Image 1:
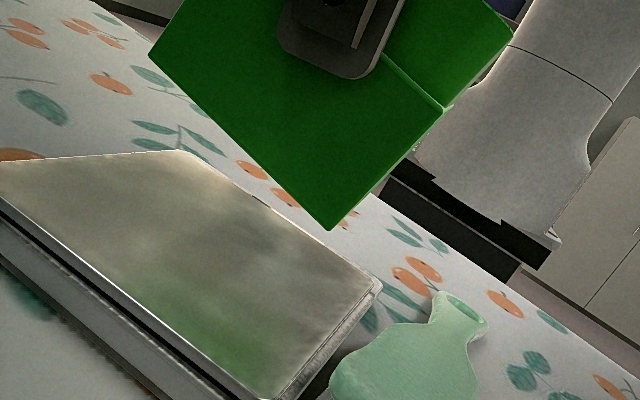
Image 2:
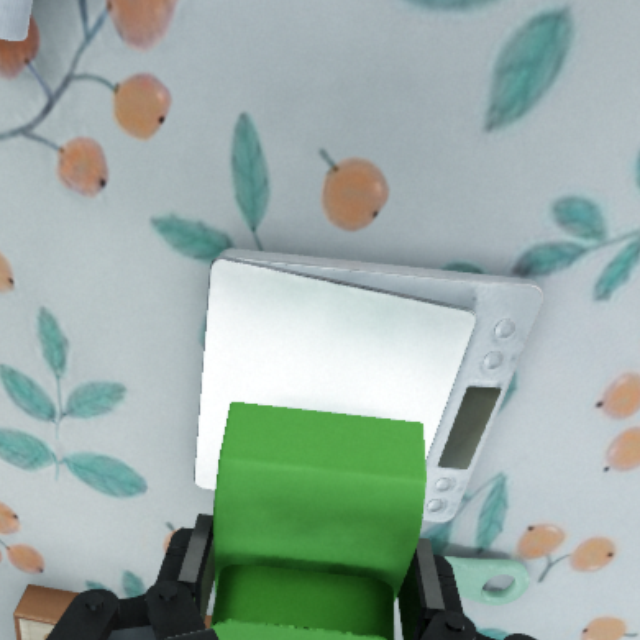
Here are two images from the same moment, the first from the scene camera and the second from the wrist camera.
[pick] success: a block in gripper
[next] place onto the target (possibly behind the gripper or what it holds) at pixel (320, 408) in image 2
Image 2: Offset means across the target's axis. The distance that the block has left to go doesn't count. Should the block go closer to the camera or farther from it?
Closer

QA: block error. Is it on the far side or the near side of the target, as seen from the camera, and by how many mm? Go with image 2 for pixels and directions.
Far side, 5 mm

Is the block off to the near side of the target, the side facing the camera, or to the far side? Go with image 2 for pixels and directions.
far

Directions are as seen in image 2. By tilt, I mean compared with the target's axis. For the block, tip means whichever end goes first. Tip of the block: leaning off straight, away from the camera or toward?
Toward

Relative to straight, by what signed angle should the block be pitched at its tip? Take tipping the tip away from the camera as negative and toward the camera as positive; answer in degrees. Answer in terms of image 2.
-12°

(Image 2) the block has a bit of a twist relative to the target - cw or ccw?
ccw

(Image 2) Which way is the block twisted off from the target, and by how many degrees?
Counterclockwise, 4°

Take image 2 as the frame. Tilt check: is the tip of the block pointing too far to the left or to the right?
right

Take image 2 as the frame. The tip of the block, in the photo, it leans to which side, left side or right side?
right
